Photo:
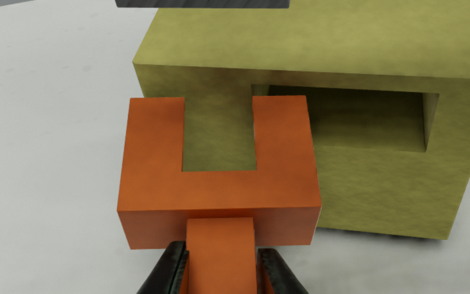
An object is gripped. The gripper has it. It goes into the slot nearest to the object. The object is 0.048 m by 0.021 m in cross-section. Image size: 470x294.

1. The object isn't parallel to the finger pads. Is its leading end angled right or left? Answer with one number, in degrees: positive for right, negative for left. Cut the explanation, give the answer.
+0.1

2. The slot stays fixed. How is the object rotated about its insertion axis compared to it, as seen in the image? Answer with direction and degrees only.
clockwise 7.5 degrees

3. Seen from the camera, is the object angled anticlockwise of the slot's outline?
No

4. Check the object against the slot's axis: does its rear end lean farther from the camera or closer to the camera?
farther

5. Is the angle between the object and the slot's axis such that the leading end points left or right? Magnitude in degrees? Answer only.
left, 13.1°

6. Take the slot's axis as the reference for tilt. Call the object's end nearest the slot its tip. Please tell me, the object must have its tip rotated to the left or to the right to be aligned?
To the right.

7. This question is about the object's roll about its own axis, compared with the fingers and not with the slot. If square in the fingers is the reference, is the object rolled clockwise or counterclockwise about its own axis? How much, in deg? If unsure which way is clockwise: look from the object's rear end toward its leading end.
counterclockwise, 0.6°

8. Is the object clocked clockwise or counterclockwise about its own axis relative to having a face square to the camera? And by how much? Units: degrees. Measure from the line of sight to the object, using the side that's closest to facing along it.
counterclockwise, 0.3°
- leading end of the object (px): (219, 120)
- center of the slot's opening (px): (340, 119)
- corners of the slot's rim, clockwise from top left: (250, 83), (439, 93), (425, 152), (257, 140)
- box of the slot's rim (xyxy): [250, 83, 439, 152]
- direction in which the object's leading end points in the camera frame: [-0.04, -0.80, 0.60]
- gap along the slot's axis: 8 mm
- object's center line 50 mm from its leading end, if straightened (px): (172, 277)
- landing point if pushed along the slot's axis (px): (224, 101)
